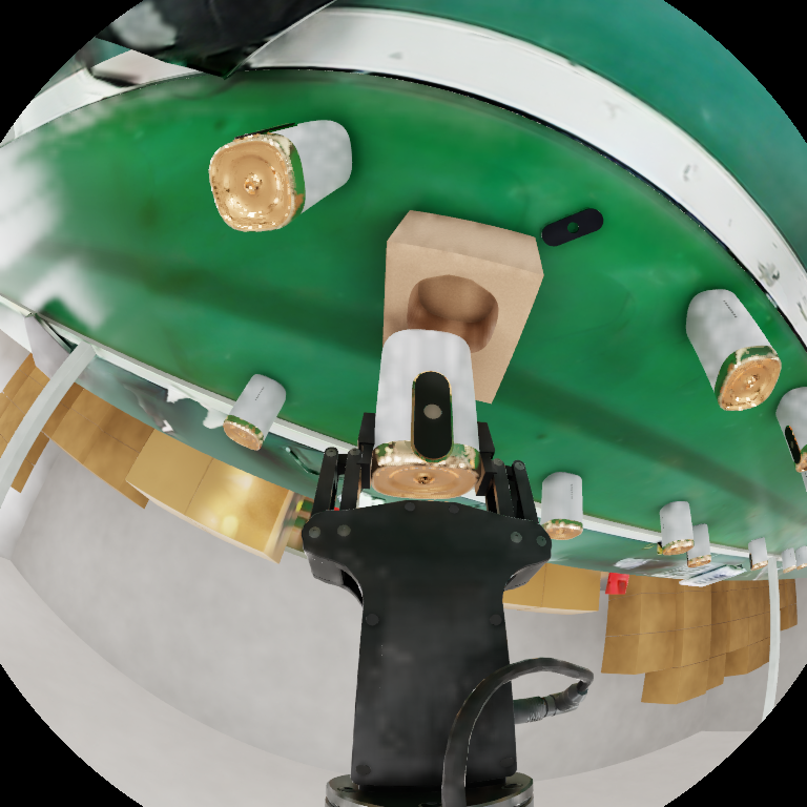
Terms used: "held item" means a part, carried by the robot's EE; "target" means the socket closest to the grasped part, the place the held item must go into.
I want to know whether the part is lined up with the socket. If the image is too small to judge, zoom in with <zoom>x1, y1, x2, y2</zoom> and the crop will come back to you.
<zoom>260, 220, 560, 520</zoom>
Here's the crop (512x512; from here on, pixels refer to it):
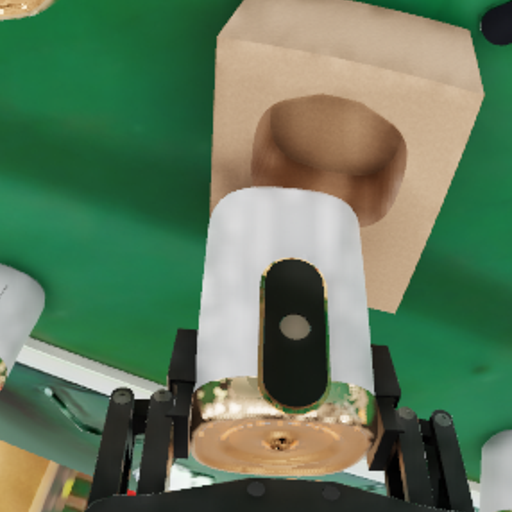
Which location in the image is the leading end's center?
(281, 236)
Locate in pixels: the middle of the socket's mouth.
(326, 167)
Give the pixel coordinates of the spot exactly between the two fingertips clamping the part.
(280, 368)
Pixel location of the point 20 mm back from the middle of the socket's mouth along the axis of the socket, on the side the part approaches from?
(318, 204)
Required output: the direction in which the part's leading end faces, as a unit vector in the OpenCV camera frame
[0.04, -0.84, 0.54]
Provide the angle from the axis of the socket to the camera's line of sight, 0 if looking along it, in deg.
36.7
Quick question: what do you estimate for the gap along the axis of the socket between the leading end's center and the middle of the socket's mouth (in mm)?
19.7
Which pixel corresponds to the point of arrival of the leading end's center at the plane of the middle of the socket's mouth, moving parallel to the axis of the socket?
(292, 200)
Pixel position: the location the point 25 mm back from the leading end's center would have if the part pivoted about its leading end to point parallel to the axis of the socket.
(265, 292)
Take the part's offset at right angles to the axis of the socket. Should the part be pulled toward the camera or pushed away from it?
pulled
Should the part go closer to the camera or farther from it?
Closer
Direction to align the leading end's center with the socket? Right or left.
right
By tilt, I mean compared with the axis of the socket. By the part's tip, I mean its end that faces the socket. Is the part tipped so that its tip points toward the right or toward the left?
Its tip points toward the left.
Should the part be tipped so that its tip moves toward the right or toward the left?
Its tip should move toward the right.
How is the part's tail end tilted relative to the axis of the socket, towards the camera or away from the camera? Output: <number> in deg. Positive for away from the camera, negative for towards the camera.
4.3
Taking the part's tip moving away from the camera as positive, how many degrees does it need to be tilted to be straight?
4.3°
